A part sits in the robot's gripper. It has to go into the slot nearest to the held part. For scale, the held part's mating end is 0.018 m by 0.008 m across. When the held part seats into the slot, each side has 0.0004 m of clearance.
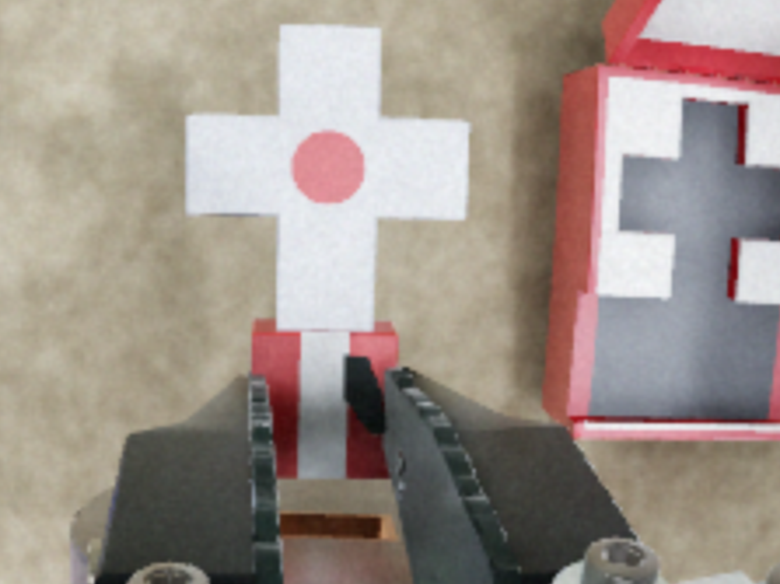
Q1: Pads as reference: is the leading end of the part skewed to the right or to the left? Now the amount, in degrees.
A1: 0°

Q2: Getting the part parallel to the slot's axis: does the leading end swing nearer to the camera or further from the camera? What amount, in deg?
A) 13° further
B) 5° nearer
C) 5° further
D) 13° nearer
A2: B

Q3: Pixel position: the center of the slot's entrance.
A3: (314, 525)

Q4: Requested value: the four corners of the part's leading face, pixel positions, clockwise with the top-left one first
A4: (251, 455), (385, 457), (391, 479), (250, 478)

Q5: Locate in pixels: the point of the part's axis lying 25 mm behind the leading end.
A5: (325, 279)

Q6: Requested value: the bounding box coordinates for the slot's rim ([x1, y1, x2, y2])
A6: [243, 511, 388, 538]

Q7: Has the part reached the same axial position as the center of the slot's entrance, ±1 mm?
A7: no

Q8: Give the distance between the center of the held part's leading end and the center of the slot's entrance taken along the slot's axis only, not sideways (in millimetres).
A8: 8.1

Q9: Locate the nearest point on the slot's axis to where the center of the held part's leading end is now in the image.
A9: (317, 466)

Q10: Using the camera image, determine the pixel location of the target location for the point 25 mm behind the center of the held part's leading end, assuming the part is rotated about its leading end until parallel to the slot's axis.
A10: (329, 276)

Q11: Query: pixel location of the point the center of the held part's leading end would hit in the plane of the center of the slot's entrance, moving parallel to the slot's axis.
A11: (316, 526)
